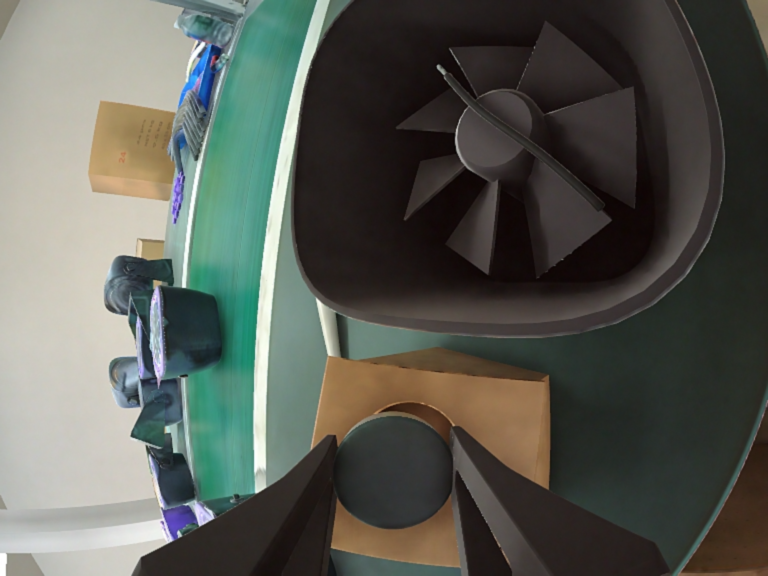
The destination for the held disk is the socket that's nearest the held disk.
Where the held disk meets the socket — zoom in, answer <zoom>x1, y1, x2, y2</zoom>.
<zoom>240, 326, 490, 576</zoom>
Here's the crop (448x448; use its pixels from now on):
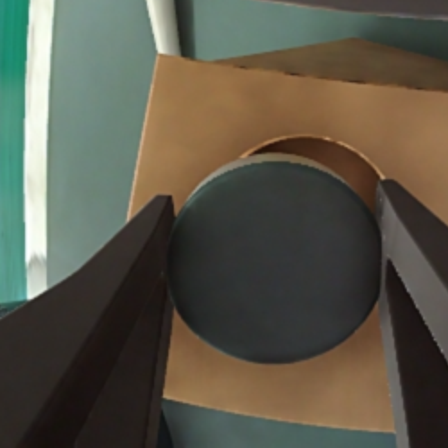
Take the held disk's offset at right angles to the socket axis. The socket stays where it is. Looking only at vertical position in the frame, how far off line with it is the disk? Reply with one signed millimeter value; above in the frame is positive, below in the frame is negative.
-2.9 mm
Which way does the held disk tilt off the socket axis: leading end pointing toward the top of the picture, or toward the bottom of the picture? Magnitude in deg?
7° up
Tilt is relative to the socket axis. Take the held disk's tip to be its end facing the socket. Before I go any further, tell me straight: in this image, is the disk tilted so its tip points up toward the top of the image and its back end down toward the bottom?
Yes
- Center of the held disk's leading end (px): (273, 247)
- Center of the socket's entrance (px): (301, 229)
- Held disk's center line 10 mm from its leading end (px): (274, 261)
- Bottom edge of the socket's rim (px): (301, 321)
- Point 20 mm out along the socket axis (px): (297, 240)
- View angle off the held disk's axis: 15°
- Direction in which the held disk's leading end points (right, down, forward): [0.01, 0.25, 0.97]
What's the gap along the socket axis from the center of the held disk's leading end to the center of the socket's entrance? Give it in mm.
Hard to tell when looking along the axis: about 5 to 19 mm. A side view would help.
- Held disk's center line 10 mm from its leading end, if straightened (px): (269, 254)
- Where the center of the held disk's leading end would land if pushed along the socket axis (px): (276, 243)
